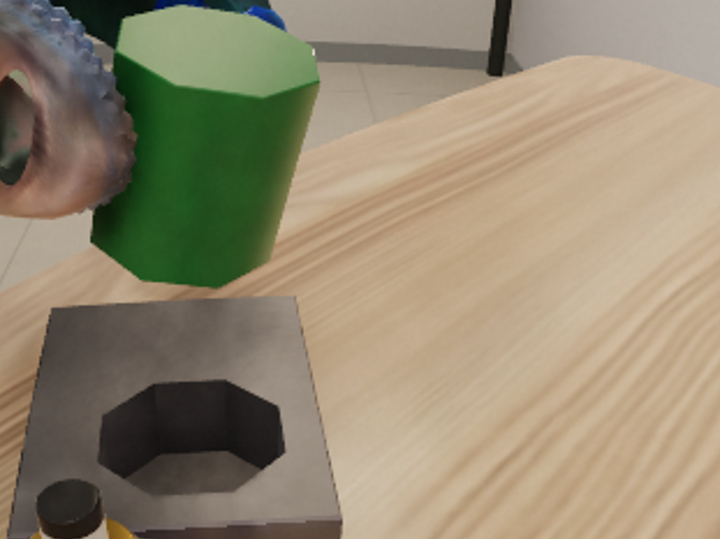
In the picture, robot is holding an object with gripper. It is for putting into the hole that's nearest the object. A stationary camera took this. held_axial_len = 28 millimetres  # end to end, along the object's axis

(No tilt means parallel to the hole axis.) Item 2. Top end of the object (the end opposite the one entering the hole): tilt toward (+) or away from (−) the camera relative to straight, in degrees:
11°
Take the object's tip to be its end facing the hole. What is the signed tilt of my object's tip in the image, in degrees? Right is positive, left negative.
-10°
